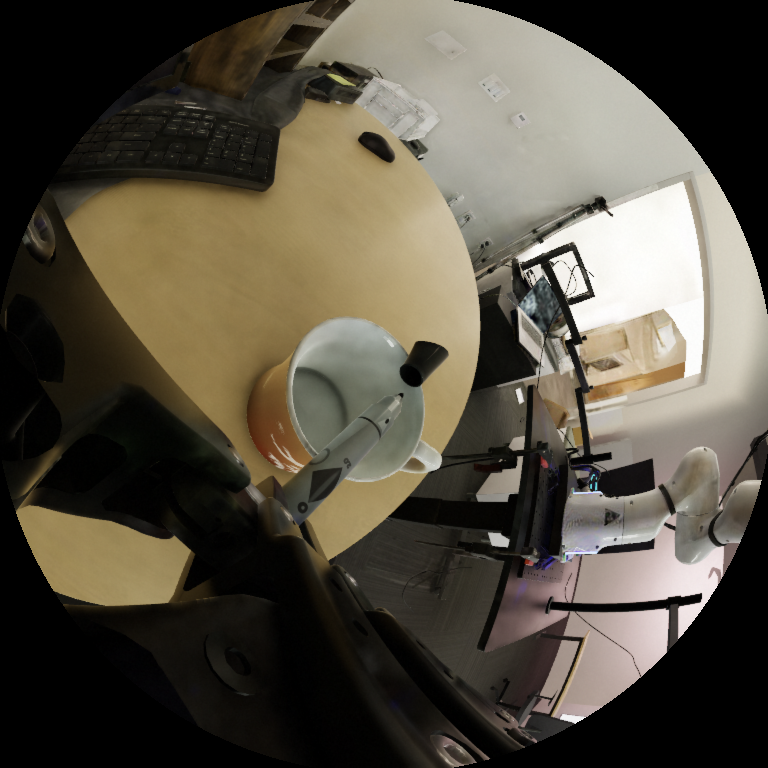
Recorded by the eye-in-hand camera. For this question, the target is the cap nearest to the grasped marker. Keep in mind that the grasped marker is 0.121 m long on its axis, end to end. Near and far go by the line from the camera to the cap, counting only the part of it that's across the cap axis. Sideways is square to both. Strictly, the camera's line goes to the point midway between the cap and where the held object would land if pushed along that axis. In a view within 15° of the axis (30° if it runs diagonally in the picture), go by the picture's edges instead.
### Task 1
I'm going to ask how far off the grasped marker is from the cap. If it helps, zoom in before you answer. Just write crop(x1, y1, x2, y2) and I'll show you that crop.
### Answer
crop(350, 340, 450, 440)
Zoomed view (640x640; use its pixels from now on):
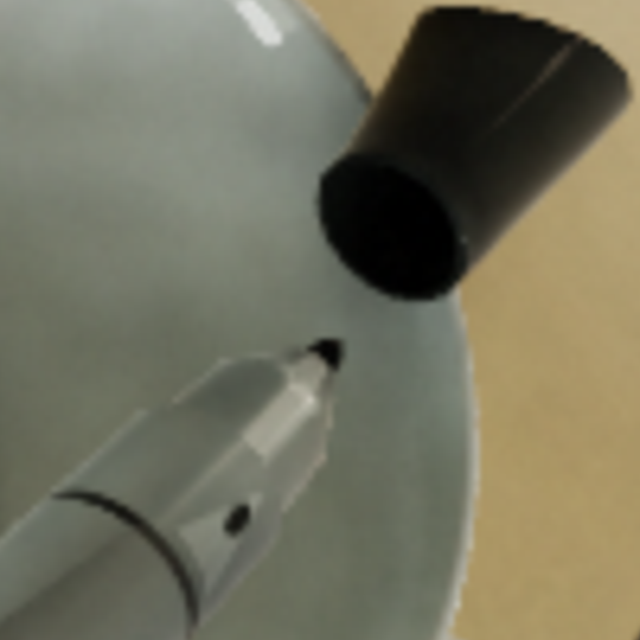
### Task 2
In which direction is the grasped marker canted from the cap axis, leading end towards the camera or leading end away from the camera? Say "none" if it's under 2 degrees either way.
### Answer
away
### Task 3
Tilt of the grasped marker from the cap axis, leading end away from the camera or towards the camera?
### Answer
away
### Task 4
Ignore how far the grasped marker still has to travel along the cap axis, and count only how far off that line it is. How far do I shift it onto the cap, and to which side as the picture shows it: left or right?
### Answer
3.8 mm to the left
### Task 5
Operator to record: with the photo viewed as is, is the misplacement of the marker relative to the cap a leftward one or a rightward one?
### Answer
Rightward
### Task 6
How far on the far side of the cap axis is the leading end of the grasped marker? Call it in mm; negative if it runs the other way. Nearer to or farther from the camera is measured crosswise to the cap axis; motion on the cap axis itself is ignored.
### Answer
3.4
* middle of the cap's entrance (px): (390, 229)
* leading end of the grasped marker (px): (342, 338)
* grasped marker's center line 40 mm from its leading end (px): (84, 602)
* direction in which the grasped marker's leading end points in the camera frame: [0.52, -0.46, 0.72]
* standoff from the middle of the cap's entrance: 10.6 mm
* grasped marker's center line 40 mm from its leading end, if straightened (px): (66, 623)
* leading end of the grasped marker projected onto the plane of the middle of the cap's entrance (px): (401, 277)
